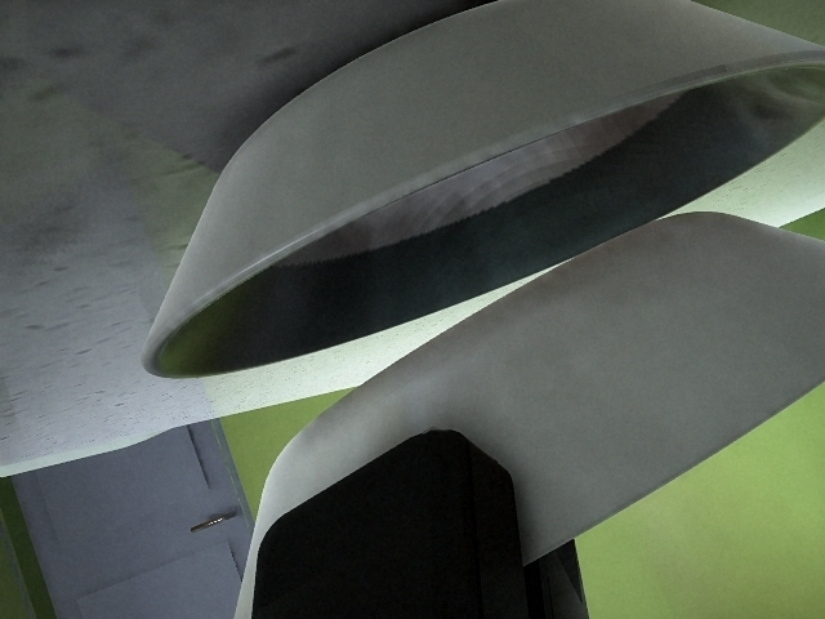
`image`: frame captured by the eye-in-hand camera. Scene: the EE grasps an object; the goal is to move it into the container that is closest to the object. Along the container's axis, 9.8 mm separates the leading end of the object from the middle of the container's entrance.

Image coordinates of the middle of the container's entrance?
x=498, y=243
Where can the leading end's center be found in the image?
x=482, y=330
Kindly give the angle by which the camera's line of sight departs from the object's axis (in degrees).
85.5
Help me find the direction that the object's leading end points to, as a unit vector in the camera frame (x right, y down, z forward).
[-0.50, -0.86, 0.13]
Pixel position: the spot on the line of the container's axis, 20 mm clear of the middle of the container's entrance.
x=559, y=393
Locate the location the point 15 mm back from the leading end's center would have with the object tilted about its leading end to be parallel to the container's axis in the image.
x=529, y=449
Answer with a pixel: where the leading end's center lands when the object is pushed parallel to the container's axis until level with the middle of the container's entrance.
x=451, y=255
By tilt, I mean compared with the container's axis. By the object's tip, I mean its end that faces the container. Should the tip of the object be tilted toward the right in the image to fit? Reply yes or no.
yes
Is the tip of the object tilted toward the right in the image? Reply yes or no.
no
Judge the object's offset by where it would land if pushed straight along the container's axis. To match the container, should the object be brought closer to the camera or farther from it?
Farther
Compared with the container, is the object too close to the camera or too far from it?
Too close
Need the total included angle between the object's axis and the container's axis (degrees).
8.7
